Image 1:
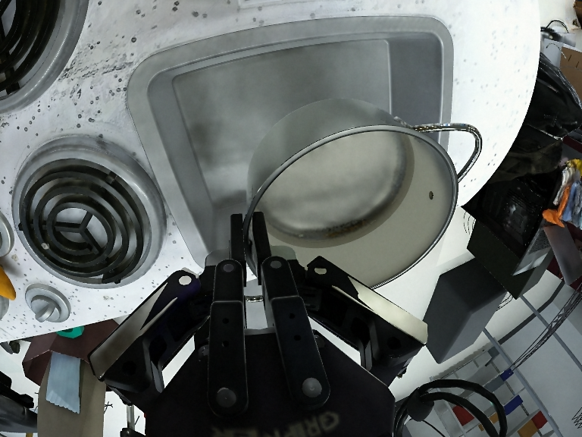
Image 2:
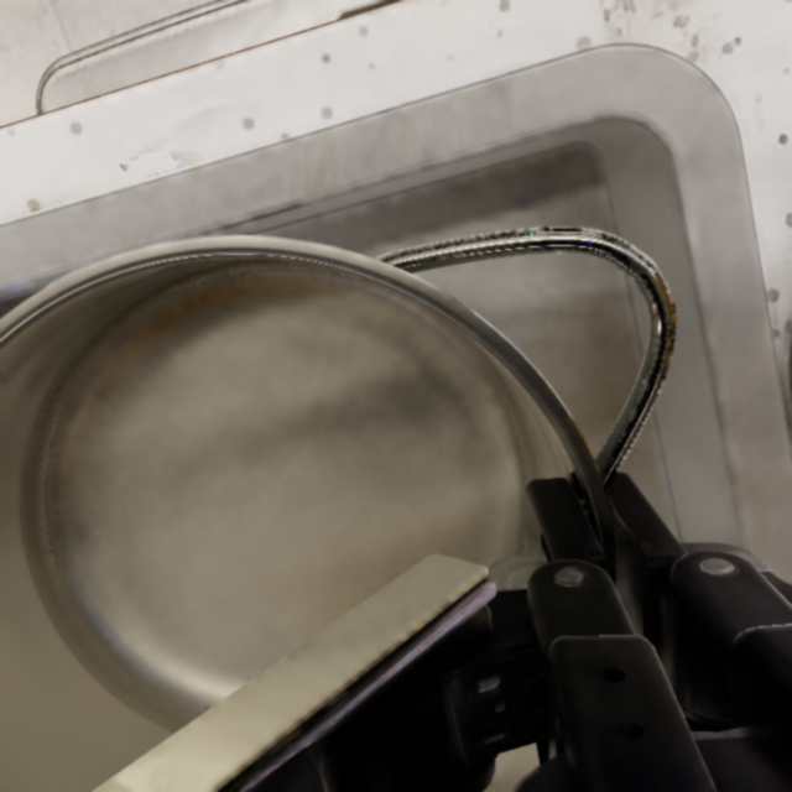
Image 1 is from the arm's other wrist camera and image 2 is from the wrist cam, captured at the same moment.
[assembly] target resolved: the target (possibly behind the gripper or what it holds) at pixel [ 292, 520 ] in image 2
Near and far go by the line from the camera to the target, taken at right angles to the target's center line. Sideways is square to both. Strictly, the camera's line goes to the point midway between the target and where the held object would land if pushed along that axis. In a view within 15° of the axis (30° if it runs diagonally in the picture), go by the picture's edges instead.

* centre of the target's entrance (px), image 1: (328, 144)
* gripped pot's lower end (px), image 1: (330, 174)
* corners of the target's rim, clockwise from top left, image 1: (142, 79), (442, 33), (433, 193), (213, 264)
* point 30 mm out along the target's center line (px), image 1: (346, 160)
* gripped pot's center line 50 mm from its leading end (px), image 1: (353, 220)
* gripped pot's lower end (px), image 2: (291, 500)
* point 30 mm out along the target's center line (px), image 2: (266, 578)
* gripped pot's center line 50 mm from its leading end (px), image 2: (261, 585)
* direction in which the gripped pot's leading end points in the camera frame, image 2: [0.00, -0.20, 0.98]
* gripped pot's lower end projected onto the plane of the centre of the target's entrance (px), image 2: (306, 467)
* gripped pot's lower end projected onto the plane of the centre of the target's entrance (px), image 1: (320, 163)
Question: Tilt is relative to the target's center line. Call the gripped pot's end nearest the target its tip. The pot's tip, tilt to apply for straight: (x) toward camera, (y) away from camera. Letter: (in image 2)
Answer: x
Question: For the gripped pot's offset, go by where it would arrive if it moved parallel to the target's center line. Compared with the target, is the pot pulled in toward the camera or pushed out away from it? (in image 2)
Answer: Pulled in
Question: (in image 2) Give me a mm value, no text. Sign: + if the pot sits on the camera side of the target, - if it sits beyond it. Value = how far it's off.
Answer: 16.0
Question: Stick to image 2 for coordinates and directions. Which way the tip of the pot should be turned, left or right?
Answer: It should be turned to the right.
